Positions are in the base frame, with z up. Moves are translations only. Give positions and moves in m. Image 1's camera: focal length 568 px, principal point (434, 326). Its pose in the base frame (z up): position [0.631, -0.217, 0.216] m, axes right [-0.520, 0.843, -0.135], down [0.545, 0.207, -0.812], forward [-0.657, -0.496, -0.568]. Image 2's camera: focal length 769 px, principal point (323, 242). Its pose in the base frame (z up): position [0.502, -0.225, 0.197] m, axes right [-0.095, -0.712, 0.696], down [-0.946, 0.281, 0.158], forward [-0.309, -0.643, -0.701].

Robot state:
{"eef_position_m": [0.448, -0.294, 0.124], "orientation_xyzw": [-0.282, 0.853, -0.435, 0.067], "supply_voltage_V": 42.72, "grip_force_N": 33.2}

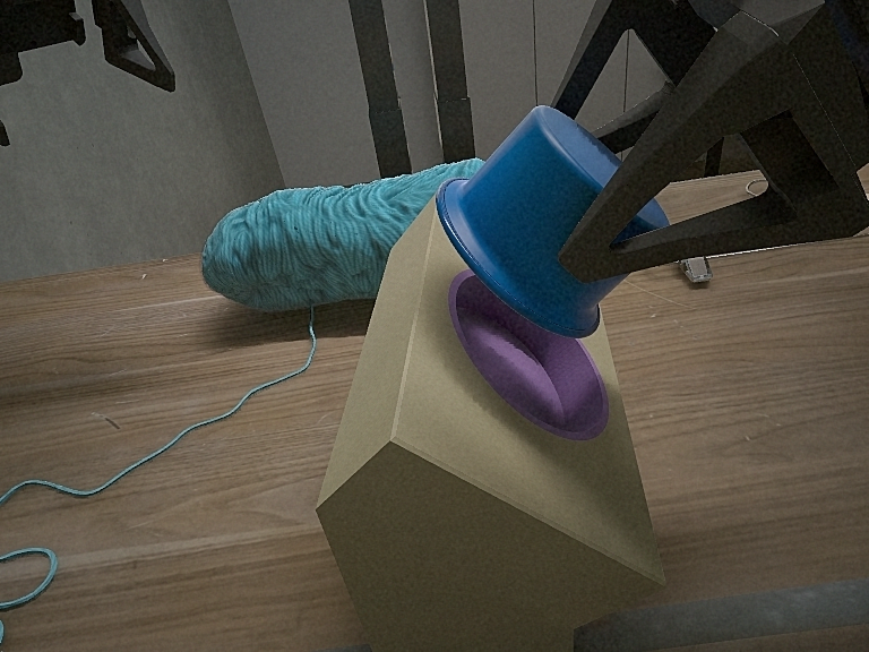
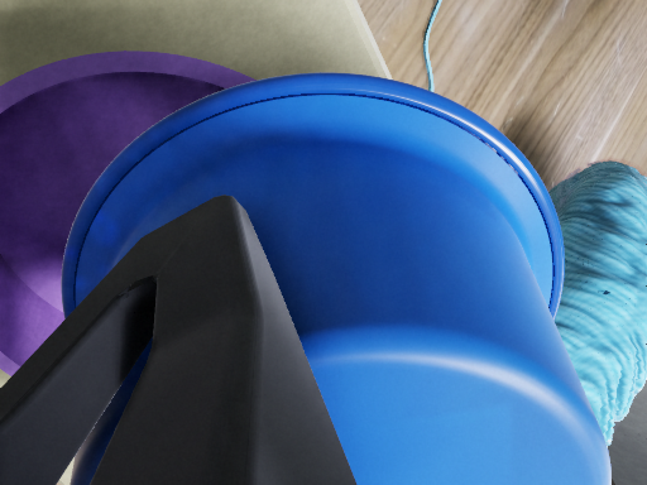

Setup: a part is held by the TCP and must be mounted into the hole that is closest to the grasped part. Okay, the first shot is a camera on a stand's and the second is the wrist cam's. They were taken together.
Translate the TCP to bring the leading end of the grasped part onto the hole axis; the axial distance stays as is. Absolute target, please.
[0.439, -0.272, 0.101]
